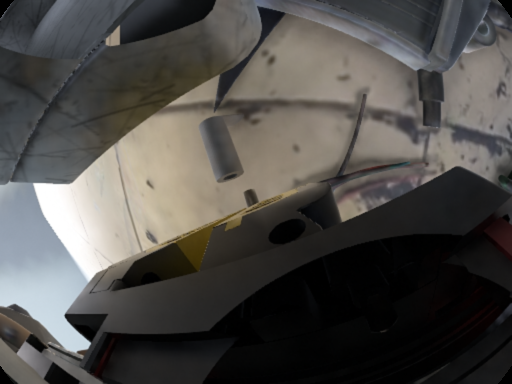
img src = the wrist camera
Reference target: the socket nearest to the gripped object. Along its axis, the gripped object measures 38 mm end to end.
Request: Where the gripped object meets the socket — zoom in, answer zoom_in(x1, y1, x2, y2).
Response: zoom_in(190, 140, 290, 240)
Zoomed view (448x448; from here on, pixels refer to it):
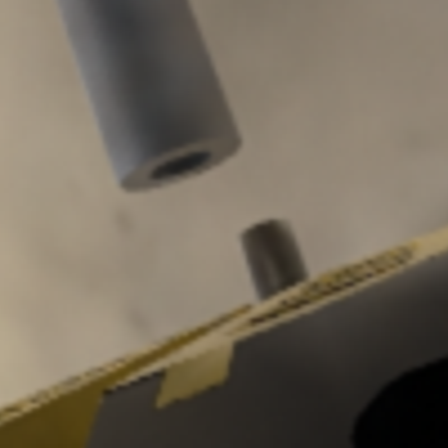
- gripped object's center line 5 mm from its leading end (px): (277,270)
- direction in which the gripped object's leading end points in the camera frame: [-0.31, -0.90, 0.30]
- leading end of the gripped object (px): (264,230)
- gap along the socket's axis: 10.9 mm
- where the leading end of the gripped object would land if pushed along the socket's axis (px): (232,146)
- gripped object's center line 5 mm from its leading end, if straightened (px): (279,270)
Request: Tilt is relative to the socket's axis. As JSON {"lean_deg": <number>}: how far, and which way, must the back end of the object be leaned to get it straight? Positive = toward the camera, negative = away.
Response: {"lean_deg": -9}
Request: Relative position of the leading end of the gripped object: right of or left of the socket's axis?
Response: right
